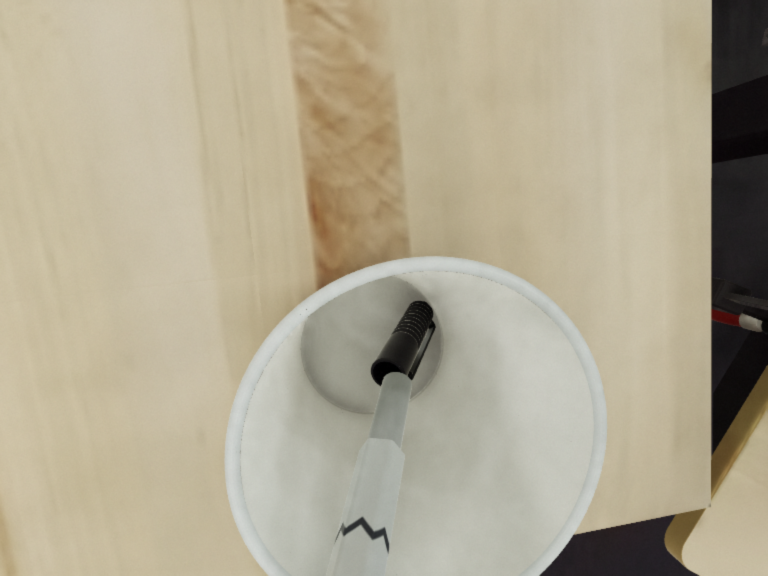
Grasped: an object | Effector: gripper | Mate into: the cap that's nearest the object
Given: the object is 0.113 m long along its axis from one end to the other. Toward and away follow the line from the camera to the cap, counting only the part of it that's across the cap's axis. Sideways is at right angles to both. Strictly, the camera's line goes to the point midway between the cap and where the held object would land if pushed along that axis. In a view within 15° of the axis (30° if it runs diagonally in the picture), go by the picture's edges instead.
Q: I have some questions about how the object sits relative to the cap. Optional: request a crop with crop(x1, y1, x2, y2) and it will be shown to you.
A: crop(320, 310, 490, 480)
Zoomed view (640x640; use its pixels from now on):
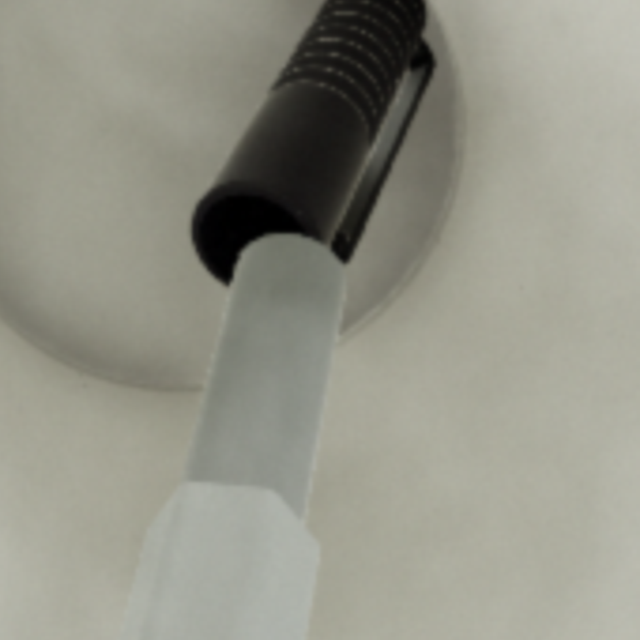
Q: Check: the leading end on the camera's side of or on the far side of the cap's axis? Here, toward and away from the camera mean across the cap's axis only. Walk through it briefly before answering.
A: Leading end at (291, 277), cap at (254, 243)
Gap along the axis ≈ 12.5 mm
Pushed straight in, it lands at (332, 191)
Its miss has a component of 82.0 px towards the camera
Scale that way ≈ 9.03 px/mm
Offset = 82.0 / 9.03 = 9.1 mm
Final answer: Camera's side
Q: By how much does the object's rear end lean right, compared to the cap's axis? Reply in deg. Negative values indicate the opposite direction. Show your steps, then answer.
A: Leading end at (291, 277)
30 mm back along its center line: (225, 578)
If it were straight, that would be at (160, 547)
The difference has a component of 71.9 px right
At about 15.47 px/mm, that's 71.9 / 15.47 = 4.6 mm
Its rear end leans asin(4.6 / 30) = 9° that way, so its leading end points left
Final answer: 9
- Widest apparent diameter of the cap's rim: 117 px
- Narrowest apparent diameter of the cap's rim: 90 px
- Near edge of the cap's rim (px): (275, 201)
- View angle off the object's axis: 41°
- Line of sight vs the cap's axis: 40°
